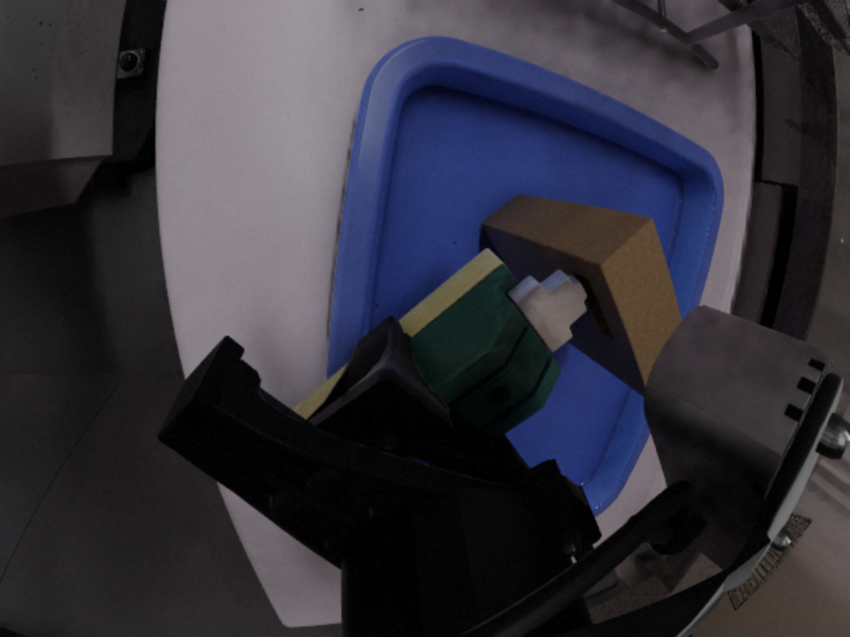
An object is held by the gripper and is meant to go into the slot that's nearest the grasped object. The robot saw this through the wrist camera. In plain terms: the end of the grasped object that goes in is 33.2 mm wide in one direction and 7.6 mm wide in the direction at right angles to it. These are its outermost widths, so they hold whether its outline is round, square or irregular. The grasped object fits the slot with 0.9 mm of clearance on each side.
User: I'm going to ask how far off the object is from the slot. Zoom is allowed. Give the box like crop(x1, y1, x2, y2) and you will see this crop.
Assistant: crop(430, 170, 720, 460)
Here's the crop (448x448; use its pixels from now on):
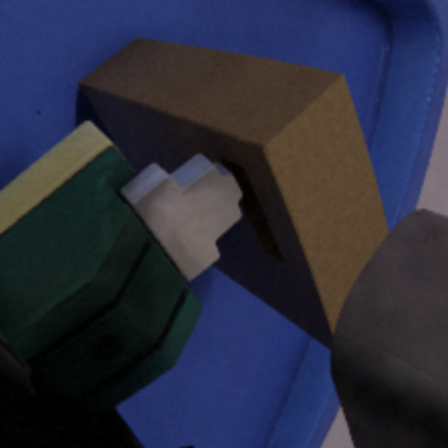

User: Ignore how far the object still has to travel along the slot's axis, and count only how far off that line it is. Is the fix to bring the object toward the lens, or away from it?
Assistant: Away from the lens, 11 mm.

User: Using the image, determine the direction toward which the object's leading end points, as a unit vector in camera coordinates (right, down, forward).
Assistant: [0.76, -0.62, -0.17]

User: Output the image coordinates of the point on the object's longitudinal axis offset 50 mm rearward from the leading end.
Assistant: (73, 303)

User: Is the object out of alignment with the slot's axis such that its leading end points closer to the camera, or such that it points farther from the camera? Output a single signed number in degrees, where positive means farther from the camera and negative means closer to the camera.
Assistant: -9.6

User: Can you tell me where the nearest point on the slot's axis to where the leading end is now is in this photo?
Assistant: (247, 219)

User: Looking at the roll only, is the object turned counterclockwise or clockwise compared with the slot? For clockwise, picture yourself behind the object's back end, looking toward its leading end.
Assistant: clockwise

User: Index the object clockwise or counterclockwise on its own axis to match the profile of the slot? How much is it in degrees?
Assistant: counterclockwise, 7.2°

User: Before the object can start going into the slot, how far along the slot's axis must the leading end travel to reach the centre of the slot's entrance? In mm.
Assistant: 3 mm

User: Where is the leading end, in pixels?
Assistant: (230, 177)

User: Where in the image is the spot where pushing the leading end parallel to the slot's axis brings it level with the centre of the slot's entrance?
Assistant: (238, 170)

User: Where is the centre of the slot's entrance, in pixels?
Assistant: (255, 212)

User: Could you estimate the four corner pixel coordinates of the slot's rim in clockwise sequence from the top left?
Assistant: (220, 157), (243, 166), (285, 263), (264, 251)
